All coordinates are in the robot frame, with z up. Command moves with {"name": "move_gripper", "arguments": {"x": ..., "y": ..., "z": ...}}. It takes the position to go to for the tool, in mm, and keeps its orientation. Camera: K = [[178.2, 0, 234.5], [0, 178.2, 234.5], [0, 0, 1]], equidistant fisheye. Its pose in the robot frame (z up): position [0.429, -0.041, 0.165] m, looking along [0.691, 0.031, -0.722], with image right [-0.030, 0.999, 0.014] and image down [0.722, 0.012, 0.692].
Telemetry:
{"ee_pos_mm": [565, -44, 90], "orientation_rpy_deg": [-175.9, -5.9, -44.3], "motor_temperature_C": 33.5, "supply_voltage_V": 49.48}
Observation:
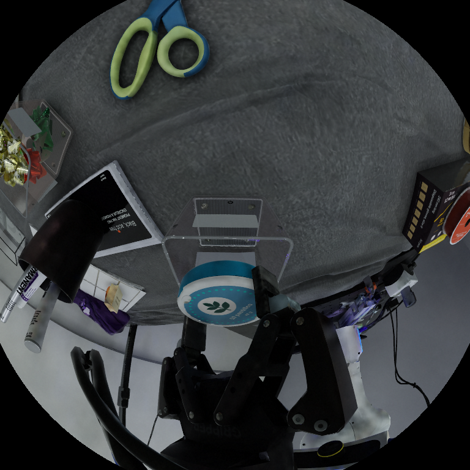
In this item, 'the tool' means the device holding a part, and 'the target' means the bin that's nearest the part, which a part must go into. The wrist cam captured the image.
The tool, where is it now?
[565, -44, 90]
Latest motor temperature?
33.5 C
